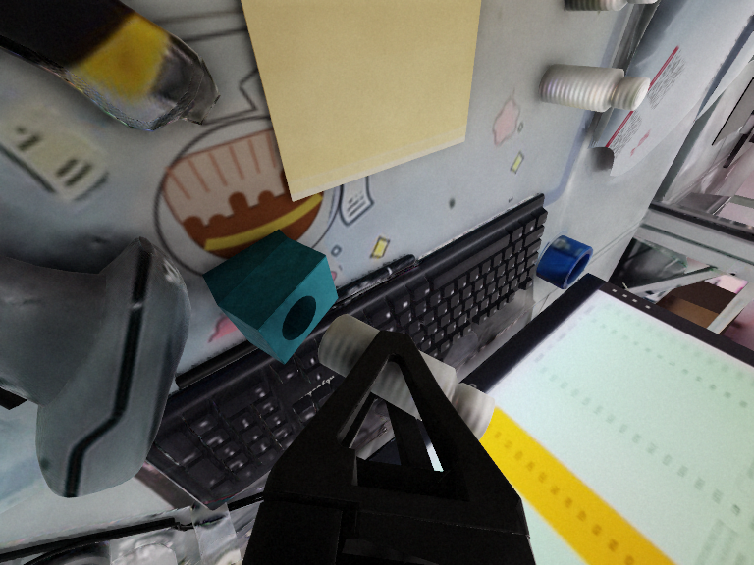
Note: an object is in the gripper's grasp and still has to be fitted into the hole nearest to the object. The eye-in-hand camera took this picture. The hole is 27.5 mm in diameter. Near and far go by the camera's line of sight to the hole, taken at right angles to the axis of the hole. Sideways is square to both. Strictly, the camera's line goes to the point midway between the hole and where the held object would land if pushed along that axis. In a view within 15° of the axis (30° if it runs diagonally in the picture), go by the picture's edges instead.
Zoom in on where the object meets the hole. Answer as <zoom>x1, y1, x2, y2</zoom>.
<zoom>170, 110, 560, 500</zoom>
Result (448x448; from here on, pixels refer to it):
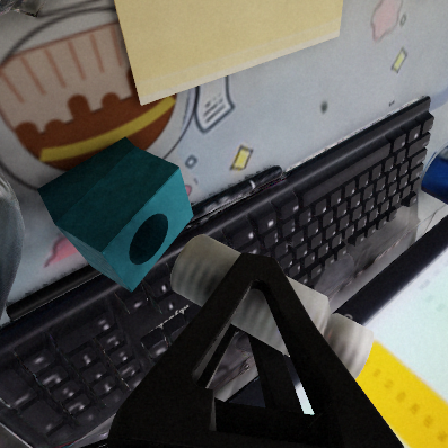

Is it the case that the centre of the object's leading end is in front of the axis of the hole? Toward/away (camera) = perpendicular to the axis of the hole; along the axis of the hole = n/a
yes

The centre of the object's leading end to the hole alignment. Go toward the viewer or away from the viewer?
away

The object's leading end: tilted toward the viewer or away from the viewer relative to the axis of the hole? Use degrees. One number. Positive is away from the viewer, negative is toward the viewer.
-6

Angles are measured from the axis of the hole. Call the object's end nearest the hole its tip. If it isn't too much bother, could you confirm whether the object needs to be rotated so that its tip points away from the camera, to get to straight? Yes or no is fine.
Yes

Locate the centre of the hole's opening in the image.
(149, 239)

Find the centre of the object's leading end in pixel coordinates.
(185, 260)

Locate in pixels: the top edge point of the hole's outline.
(164, 214)

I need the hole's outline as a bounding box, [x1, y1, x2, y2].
[129, 213, 168, 264]

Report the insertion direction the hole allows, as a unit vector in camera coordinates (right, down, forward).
[-0.85, -0.39, 0.35]

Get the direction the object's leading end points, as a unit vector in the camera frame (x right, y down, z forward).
[-0.88, -0.41, 0.25]

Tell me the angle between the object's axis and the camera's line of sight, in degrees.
73°

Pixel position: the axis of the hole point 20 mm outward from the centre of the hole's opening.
(182, 257)

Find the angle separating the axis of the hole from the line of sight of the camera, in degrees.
60°

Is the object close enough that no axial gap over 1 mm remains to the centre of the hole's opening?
no

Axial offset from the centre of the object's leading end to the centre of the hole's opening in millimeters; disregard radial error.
27 mm

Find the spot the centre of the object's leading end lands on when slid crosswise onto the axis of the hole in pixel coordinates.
(195, 264)

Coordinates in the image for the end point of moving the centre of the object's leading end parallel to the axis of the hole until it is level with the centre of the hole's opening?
(137, 232)
